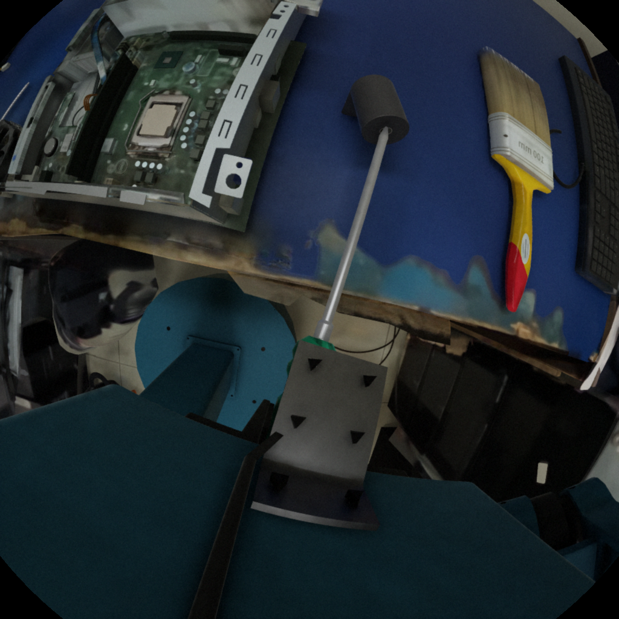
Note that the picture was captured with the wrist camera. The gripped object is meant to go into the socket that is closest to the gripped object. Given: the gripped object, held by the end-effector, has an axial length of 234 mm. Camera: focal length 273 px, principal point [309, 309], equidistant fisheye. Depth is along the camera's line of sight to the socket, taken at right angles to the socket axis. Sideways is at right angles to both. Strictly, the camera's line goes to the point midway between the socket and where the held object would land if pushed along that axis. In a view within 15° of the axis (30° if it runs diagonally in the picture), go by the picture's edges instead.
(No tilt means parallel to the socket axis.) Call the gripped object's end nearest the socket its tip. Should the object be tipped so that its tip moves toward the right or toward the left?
Its tip should move toward the left.
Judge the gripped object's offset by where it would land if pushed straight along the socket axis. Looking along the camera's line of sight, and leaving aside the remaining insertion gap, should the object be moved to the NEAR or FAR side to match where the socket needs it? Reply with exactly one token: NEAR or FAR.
FAR
